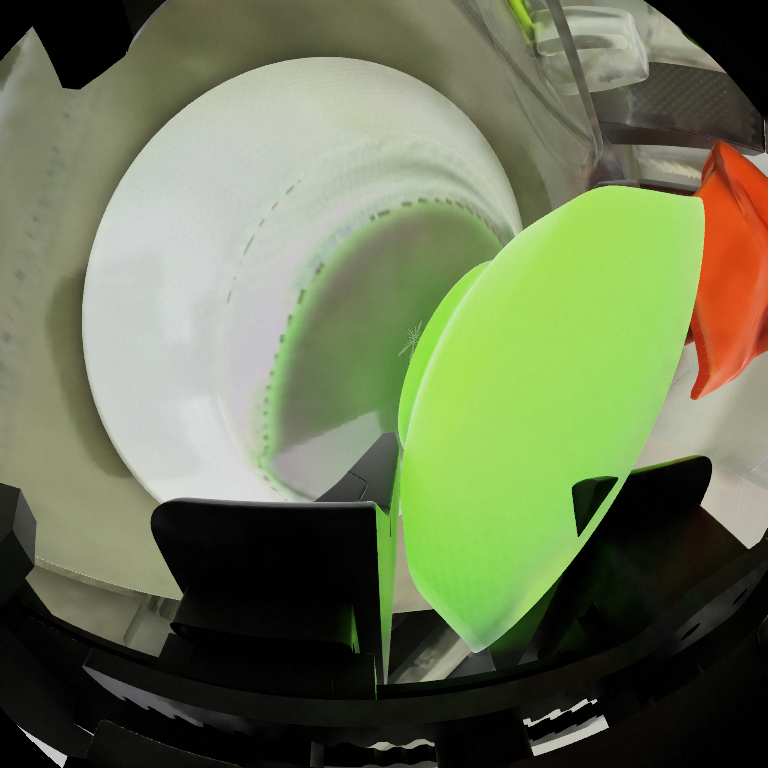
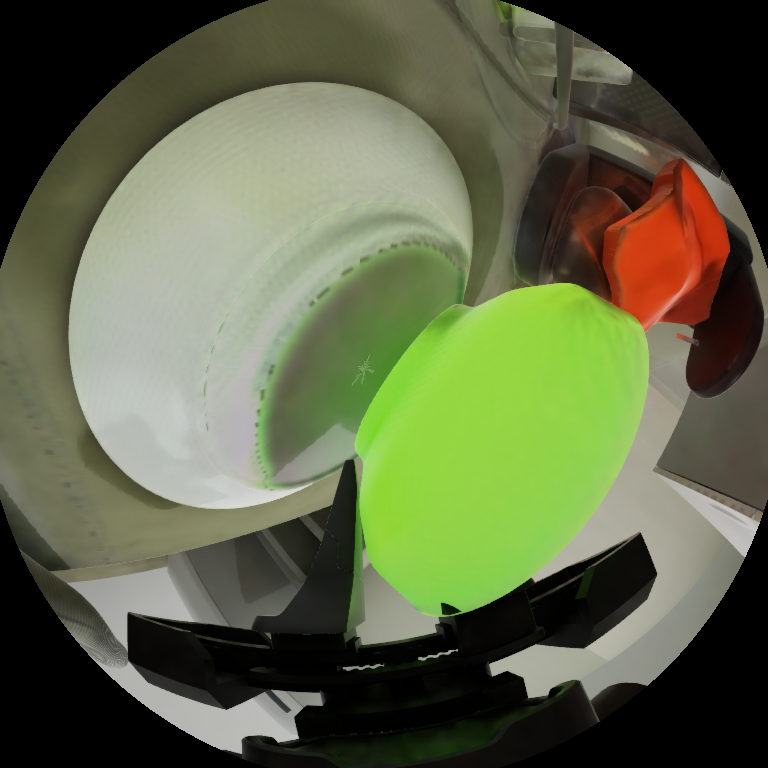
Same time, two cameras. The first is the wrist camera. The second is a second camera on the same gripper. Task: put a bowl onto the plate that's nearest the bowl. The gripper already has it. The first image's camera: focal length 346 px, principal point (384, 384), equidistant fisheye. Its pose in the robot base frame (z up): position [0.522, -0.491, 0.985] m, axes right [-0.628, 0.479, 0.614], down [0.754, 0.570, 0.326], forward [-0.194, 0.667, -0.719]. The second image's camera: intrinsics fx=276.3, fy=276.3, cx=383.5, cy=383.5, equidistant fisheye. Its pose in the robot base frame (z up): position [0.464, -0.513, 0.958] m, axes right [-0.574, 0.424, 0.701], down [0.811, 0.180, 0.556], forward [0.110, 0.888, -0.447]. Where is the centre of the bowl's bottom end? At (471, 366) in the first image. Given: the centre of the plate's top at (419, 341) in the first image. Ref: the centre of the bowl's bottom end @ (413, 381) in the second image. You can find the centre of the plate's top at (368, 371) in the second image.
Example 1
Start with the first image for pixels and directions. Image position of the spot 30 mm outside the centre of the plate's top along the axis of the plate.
(484, 364)
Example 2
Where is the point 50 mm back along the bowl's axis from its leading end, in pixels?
(586, 424)
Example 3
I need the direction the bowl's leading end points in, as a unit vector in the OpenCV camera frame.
[-0.70, -0.42, 0.57]
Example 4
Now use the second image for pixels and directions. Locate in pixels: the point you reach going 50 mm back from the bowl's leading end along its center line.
(498, 442)
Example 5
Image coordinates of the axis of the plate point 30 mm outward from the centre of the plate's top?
(420, 412)
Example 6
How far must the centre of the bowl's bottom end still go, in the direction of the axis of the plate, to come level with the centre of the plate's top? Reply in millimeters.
12.3 mm
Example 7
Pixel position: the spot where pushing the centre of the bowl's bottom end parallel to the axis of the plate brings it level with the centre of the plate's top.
(394, 367)
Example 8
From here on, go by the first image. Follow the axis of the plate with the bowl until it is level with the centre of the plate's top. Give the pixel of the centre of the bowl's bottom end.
(448, 357)
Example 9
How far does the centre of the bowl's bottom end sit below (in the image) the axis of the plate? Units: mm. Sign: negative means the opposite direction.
+2.1
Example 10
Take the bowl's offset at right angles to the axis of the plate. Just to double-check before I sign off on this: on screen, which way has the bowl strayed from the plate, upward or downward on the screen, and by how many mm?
Downward, 2.1 mm
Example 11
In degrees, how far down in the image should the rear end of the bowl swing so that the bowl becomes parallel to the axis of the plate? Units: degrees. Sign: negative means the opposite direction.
-5
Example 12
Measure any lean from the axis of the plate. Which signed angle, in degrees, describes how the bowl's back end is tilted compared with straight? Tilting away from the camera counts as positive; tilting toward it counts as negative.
+10°
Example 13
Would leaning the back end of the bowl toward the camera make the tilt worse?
No
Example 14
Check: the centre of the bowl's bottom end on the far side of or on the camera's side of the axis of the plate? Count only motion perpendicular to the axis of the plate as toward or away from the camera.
Far side
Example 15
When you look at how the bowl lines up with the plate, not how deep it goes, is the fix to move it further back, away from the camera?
No
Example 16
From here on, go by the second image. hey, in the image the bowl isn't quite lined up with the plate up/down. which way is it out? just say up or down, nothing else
up
